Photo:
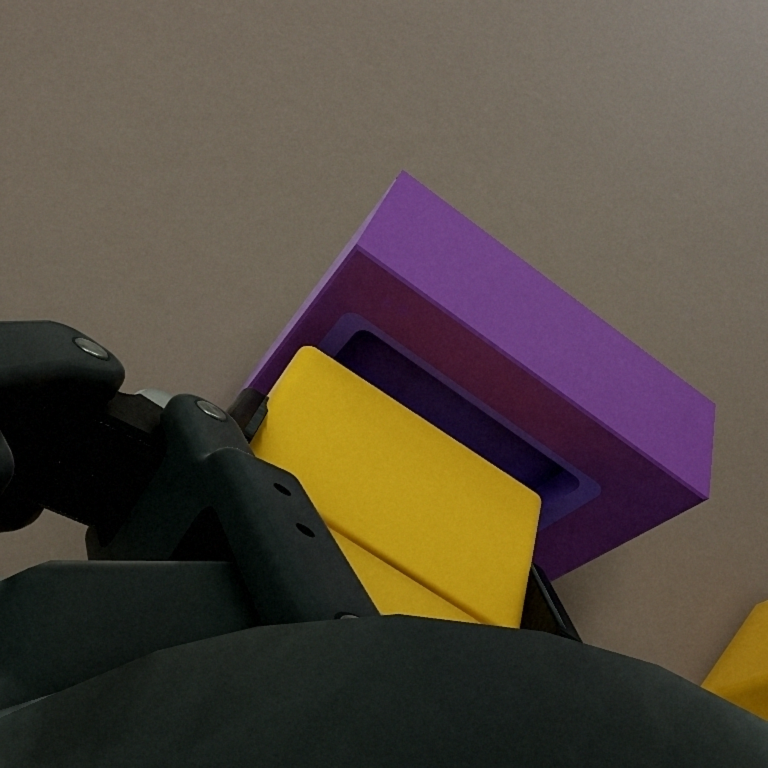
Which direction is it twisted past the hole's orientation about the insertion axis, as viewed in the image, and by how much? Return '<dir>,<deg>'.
counterclockwise,2
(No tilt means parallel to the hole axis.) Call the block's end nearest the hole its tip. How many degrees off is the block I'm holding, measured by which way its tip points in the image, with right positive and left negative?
-2°
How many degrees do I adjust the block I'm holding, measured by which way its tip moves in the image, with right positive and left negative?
2°
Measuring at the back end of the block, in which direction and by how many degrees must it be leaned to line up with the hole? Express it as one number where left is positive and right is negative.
+2°
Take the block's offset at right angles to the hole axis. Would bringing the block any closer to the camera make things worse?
Yes
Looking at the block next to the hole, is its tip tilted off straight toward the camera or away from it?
Its tip is tilted off away from the camera.
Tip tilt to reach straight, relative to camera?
9° toward the camera.
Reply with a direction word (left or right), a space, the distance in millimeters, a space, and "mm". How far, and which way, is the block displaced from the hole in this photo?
left 7.8 mm
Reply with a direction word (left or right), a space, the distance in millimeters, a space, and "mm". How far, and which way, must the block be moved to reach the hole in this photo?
right 7.8 mm
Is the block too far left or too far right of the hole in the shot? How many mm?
Left, 7.8 mm
